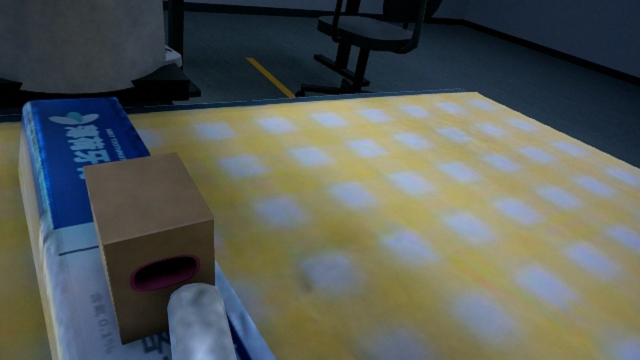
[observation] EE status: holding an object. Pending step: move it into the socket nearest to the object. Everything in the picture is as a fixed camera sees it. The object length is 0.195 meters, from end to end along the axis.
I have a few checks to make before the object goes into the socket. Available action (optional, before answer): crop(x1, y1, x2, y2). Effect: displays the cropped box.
crop(100, 190, 270, 360)
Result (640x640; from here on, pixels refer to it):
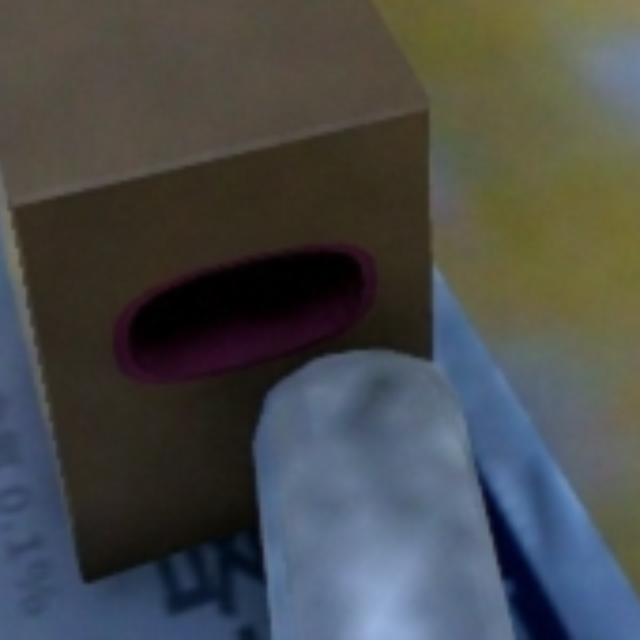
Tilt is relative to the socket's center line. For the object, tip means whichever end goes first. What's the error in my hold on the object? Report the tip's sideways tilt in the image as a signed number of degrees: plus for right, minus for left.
12°
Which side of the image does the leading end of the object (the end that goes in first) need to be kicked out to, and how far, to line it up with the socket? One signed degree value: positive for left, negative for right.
12°
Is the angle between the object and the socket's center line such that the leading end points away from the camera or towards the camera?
towards
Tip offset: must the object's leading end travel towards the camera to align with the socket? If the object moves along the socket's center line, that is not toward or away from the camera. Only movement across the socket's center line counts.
yes
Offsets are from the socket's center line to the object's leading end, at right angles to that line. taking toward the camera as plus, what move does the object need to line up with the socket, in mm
+7 mm
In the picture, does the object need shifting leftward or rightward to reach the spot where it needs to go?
It needs shifting leftward.
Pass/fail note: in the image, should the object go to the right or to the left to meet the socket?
To the left
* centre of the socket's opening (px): (250, 312)
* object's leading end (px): (350, 359)
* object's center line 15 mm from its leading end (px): (374, 543)
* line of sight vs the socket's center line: 45°
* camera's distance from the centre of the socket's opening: 12.4 cm
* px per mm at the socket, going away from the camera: 10.1
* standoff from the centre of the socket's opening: 2 mm
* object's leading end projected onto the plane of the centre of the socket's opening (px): (342, 341)
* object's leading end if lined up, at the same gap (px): (257, 331)
